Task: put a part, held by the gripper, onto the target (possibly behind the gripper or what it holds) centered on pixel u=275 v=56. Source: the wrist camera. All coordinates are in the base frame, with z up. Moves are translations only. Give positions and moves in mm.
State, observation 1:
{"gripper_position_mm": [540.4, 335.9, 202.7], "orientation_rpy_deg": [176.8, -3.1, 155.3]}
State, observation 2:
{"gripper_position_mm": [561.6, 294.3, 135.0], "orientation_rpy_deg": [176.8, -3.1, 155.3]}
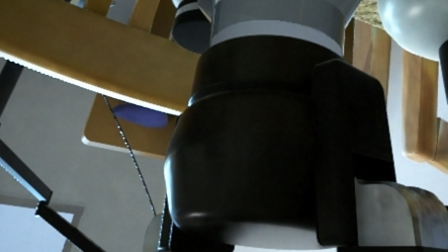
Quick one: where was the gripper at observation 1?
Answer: [540.4, 335.9, 202.7]
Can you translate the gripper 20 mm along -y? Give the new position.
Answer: [561.6, 274.3, 135.0]
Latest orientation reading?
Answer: [176.8, -3.1, 155.3]
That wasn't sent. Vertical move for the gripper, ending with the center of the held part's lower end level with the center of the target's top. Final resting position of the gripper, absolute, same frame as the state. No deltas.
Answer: [561.6, 294.3, 128.6]
